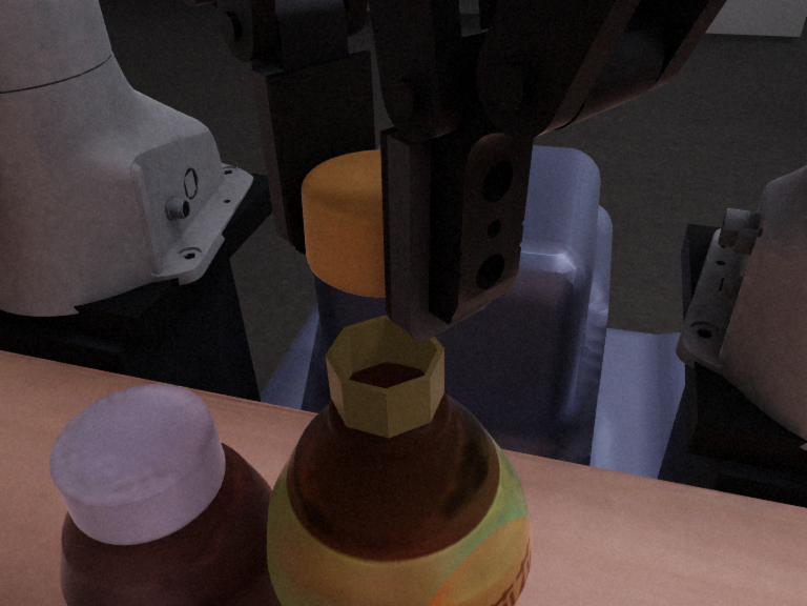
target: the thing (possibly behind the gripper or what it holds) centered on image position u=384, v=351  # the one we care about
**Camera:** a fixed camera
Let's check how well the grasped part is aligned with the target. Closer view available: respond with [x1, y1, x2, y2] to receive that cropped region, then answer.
[240, 170, 510, 440]
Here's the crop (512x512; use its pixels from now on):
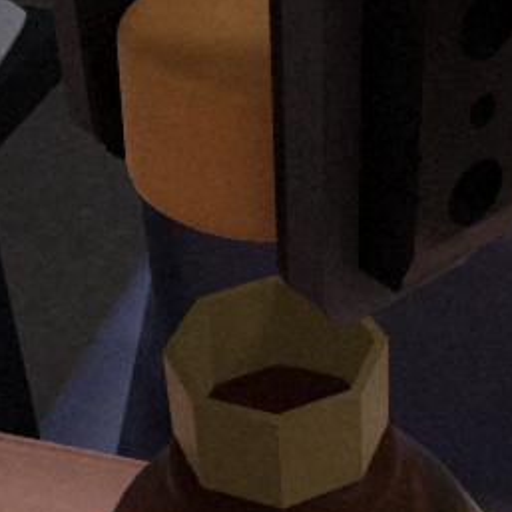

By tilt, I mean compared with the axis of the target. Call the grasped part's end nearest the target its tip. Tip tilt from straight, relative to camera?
2° toward the camera.

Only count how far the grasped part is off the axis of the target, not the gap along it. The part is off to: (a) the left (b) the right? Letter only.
b

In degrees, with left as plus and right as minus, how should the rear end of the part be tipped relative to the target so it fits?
+2°

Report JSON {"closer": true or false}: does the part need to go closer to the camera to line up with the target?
{"closer": true}

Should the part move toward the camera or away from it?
toward

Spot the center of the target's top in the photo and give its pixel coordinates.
(275, 344)

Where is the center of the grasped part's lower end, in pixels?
(276, 162)

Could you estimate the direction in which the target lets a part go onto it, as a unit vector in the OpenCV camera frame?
[0.03, 0.80, 0.60]

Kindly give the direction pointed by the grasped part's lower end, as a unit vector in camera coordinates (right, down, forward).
[-0.01, 0.82, 0.57]

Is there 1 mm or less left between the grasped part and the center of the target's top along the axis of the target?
No

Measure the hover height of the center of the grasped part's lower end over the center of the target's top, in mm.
23.5 mm

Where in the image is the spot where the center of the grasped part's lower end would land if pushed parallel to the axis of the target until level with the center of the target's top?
(286, 335)

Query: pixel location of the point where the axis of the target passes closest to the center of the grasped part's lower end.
(264, 171)
